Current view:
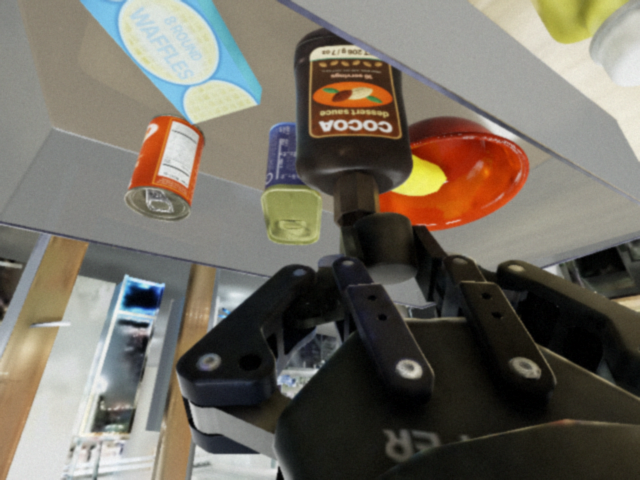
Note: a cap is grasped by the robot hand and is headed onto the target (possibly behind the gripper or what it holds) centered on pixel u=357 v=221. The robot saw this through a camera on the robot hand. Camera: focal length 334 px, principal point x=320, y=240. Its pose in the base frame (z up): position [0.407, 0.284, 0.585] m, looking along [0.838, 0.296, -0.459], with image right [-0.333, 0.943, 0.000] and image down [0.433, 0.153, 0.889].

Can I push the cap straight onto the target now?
No. Move the cap 11.9 mm to the left and 5.2 mm further from the camera. Then guide it straight on.
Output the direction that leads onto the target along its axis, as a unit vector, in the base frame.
[0.00, 0.00, -1.00]
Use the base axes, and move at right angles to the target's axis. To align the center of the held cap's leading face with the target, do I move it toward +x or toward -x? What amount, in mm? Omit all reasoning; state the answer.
+x, 10.3 mm
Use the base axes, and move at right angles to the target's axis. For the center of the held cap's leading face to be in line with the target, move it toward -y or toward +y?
-y
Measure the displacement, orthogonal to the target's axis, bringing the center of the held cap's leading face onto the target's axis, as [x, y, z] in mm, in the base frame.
[10.3, -7.9, 0.0]
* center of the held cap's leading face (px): x=381, y=227
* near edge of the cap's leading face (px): x=380, y=211
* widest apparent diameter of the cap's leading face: 60 px
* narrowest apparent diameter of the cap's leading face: 29 px
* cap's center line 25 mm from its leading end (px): x=386, y=273
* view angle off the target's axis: 60 deg
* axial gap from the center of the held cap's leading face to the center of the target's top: 7.8 mm
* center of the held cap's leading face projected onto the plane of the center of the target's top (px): x=379, y=214
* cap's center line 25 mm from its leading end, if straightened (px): x=385, y=273
